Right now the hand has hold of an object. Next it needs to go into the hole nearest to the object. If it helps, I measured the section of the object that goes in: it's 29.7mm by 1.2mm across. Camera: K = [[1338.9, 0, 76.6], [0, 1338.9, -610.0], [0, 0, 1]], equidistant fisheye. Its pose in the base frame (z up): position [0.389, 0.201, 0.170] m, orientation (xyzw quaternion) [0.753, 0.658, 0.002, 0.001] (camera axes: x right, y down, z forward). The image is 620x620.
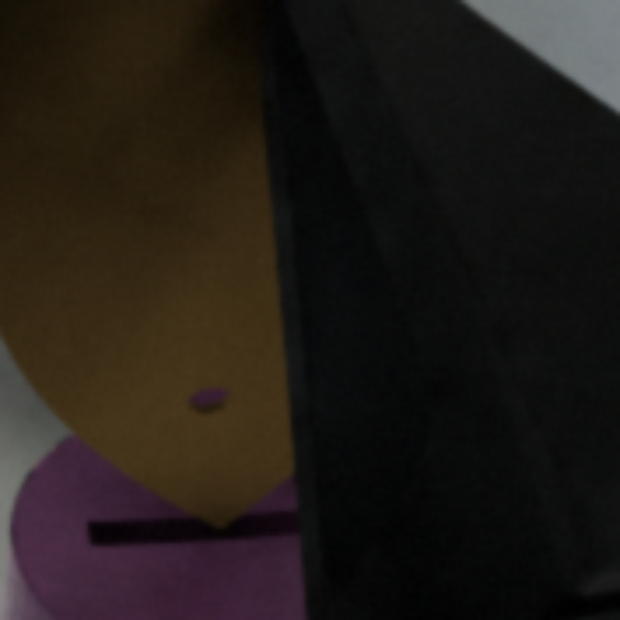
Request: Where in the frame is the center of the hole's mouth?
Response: (219, 528)

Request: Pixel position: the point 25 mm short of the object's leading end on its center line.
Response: (233, 420)

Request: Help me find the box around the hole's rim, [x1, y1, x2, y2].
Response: [86, 505, 350, 545]

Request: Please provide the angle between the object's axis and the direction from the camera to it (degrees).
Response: 31 degrees

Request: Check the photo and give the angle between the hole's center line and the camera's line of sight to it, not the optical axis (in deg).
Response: 42 degrees

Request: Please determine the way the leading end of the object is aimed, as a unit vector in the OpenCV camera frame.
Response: [0.00, 0.98, 0.18]

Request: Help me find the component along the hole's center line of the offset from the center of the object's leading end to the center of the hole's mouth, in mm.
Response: 3.5 mm

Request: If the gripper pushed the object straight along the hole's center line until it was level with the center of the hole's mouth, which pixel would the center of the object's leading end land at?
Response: (215, 542)

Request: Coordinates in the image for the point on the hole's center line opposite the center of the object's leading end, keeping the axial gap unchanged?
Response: (223, 511)

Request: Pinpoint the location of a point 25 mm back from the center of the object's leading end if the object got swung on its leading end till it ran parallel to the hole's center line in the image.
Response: (248, 392)

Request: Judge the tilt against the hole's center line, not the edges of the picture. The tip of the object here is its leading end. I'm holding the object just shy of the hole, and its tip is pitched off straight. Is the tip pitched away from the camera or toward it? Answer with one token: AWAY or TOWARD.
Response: AWAY

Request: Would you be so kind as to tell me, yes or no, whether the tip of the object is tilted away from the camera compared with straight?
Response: Yes

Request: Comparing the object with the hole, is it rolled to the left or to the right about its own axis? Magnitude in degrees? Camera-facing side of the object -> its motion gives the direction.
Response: Right, 1 degree

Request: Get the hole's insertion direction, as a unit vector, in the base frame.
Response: [0.98, -0.22, 0.00]

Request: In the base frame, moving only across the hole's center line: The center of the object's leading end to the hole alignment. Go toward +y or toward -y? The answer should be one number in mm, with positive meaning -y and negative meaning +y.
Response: -0.8

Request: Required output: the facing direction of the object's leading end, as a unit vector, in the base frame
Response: [0.98, -0.13, -0.18]

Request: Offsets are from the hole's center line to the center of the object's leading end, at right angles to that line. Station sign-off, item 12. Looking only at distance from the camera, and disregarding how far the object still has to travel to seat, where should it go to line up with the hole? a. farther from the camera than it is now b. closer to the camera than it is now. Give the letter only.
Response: a

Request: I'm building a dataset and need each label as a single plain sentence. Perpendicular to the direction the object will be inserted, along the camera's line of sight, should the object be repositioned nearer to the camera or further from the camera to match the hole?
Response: It should be repositioned further from the camera.
